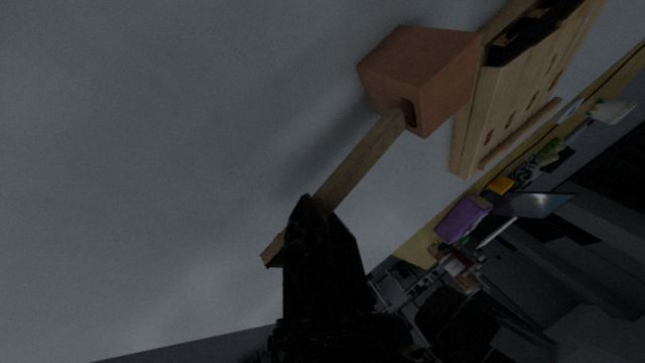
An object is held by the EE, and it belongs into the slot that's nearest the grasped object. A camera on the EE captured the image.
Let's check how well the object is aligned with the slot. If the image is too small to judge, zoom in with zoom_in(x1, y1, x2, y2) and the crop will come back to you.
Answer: zoom_in(310, 80, 470, 240)
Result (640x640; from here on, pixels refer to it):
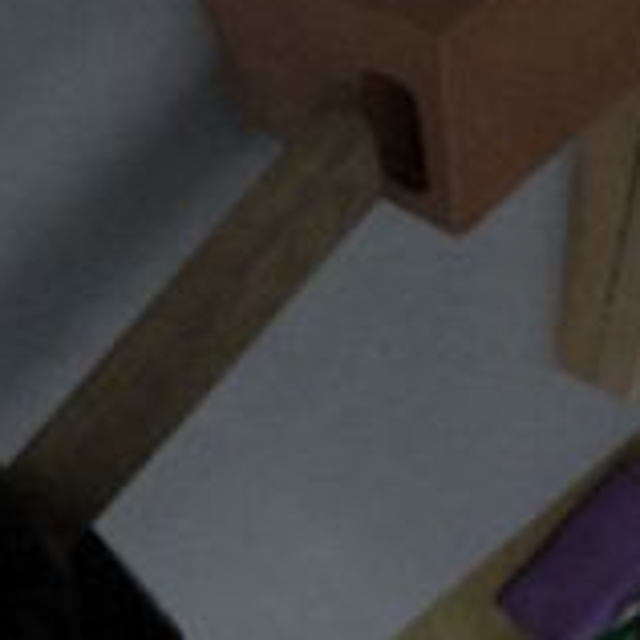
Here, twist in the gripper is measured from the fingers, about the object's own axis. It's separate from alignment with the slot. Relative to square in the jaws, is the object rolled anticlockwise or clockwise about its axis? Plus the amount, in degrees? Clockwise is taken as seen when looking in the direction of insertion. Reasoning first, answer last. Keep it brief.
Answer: Across its leading end, its midline runs from (332, 139) to (381, 159)
Square in the fingers, that would run from (334, 143) to (380, 155)
So it's rolled about 12° clockwise
Final answer: 12 degrees clockwise
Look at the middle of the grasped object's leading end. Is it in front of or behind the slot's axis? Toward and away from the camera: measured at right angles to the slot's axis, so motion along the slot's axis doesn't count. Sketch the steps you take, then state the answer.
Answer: Leading end at (356, 149), slot at (395, 136)
Gap along the axis ≈ 1.2 mm
Pushed straight in, it lands at (361, 144)
Its miss has a component of 30.5 px away from the viewer
Scale that way ≈ 2.83 px/mm
Offset = 30.5 / 2.83 = 10.8 mm
Final answer: Behind
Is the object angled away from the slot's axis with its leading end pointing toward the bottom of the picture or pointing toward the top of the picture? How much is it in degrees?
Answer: 7 degrees up
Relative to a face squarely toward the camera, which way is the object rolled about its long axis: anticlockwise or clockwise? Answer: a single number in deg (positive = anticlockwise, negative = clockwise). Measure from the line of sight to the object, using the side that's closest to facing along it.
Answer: 32
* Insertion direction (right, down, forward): [0.74, -0.67, -0.06]
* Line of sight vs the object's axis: 64 degrees
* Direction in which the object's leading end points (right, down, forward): [0.66, -0.75, -0.02]
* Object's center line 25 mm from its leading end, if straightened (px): (250, 244)
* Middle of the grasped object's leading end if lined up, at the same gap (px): (389, 141)
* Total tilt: 7 degrees
